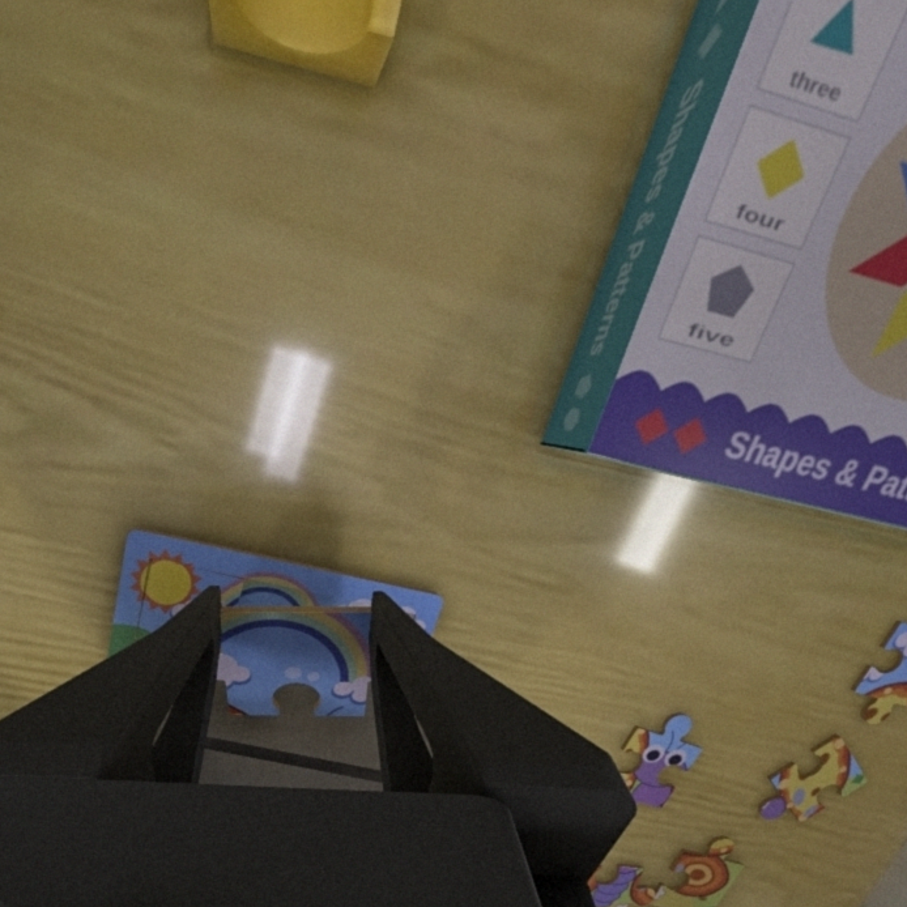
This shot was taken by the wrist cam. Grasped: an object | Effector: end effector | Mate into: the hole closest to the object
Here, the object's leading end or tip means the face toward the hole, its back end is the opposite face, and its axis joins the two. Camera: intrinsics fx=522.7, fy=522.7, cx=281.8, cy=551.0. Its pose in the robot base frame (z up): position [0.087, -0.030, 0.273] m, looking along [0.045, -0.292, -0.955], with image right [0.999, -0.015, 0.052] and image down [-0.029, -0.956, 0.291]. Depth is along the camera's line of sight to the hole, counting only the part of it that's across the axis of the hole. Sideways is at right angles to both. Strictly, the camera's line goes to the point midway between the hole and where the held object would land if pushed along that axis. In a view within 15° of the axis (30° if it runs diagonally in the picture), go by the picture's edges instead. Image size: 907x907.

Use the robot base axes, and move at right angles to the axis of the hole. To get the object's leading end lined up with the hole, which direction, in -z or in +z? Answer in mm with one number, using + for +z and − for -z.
6.4
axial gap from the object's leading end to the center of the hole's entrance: 14.0 mm
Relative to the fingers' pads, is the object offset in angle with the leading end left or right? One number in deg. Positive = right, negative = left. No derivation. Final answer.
2
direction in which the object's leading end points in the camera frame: [0.03, 0.84, 0.55]
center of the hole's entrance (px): (286, 758)
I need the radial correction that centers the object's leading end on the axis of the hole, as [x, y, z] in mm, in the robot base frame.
[-0.2, -2.0, 6.4]
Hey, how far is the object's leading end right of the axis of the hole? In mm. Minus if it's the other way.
-2.5
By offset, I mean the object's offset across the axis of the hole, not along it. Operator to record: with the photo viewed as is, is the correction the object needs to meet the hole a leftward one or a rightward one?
Rightward
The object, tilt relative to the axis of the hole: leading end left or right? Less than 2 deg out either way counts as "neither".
right
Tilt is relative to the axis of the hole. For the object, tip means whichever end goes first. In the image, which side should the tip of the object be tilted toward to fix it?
Left
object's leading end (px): (296, 712)
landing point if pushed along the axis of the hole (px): (285, 740)
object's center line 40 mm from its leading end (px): (295, 615)
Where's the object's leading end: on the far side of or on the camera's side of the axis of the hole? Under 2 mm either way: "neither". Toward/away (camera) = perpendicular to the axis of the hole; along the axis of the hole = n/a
far side
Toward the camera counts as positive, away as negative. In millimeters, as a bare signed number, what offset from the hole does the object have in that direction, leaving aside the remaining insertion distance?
-6.3
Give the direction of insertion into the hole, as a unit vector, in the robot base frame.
[-0.25, -0.92, -0.29]
